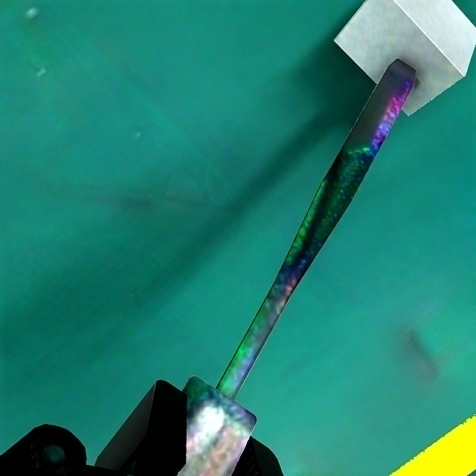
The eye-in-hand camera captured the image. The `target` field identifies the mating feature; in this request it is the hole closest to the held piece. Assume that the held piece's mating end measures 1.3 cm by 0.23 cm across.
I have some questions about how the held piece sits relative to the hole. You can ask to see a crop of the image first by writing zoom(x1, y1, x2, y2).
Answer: zoom(310, 0, 470, 160)
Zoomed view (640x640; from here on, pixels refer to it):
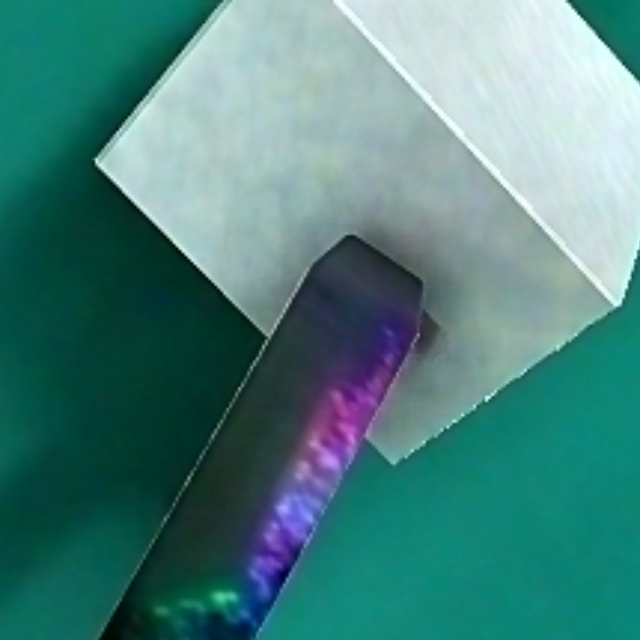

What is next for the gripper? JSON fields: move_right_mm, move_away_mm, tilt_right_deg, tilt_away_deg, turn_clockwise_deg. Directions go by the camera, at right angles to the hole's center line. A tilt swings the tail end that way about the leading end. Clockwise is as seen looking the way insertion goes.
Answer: {"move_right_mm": 2.6, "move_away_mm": 4.3, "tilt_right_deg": 0, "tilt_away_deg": -4, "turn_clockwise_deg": 10}

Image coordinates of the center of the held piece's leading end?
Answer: (382, 264)

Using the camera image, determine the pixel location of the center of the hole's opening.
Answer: (388, 307)

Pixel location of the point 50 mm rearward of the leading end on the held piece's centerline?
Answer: (219, 560)

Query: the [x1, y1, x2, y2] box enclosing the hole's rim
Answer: [321, 240, 455, 372]

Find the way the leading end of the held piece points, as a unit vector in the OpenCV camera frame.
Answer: [0.51, -0.75, 0.42]

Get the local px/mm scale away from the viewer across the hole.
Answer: 10.2

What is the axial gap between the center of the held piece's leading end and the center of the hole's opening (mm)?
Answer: 1.1 mm

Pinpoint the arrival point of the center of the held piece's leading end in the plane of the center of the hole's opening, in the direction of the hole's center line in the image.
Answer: (385, 259)

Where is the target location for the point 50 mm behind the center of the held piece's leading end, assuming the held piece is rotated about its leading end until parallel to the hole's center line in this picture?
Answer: (239, 532)

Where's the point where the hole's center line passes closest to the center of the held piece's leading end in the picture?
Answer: (385, 312)

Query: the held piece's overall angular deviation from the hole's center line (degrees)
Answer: 4°
